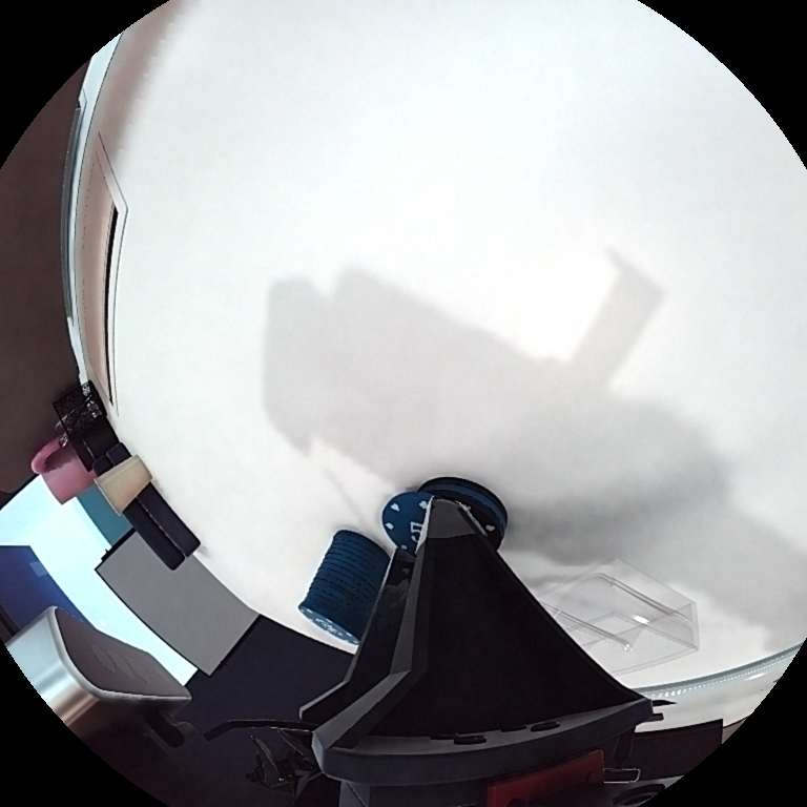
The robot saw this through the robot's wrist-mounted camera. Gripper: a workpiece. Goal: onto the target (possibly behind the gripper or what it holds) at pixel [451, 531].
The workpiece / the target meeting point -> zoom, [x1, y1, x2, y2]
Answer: [340, 410, 540, 610]
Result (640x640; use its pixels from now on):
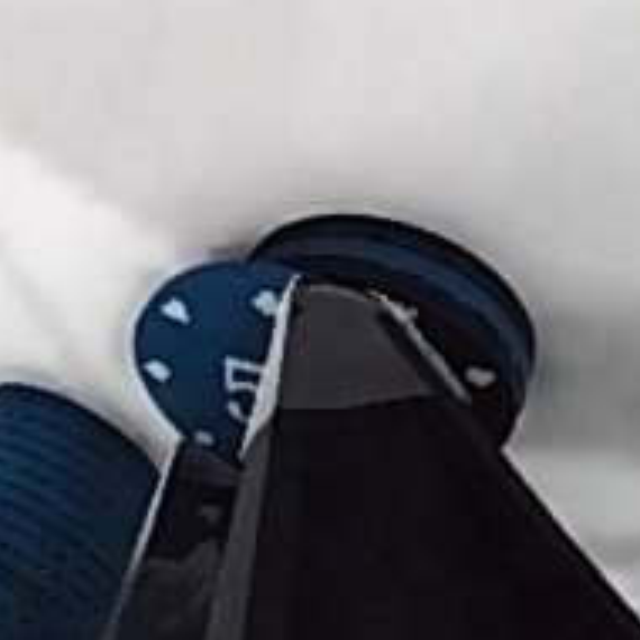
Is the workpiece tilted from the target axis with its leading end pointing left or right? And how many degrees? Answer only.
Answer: right, 1°
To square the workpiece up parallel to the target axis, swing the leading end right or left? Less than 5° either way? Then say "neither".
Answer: neither
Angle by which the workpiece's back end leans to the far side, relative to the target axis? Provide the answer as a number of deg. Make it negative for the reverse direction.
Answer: -3
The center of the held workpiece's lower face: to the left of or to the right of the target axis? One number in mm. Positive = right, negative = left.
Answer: -7.3
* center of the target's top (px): x=357, y=387
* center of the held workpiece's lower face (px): x=291, y=384
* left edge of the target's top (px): x=210, y=322
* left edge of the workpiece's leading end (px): x=145, y=314
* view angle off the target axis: 55°
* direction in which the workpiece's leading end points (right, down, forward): [0.43, -0.44, 0.79]
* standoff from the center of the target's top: 3.9 mm
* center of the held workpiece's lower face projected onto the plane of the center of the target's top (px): x=303, y=359
